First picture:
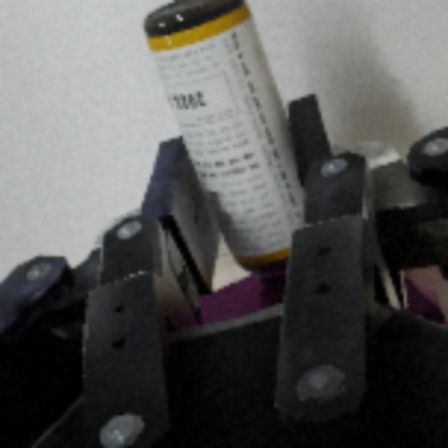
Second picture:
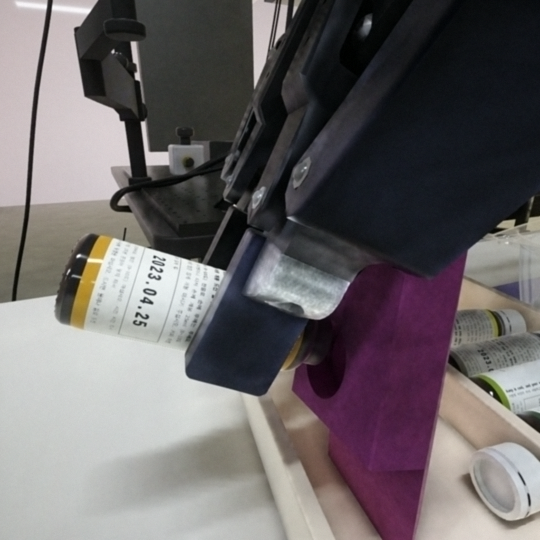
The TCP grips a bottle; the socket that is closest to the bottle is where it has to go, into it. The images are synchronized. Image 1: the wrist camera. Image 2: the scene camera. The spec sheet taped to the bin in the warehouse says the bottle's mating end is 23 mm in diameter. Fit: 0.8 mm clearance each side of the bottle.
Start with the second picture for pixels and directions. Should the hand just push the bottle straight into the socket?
No. Swing the bottle's rear end 8° toward the bottom of the picture, pivoting on its leading end. Move the bottle 6 mm toward the bottom of the picture and 5 mm further from the camera. Then slide it straight in.
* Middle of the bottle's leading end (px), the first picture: (291,273)
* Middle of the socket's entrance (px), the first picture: (305,278)
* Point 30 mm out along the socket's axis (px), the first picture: (259,172)
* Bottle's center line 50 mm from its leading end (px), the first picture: (219,85)
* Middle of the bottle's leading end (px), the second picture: (318,338)
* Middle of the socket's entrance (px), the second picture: (324,357)
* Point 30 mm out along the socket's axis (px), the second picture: (233,350)
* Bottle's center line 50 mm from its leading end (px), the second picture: (152,296)
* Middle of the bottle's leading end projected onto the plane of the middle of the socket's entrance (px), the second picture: (332,340)
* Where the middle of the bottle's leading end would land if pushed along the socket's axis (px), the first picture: (300,291)
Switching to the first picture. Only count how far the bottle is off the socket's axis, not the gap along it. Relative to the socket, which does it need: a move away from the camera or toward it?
away
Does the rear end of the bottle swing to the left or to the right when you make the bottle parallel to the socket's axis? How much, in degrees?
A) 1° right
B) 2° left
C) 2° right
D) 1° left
B
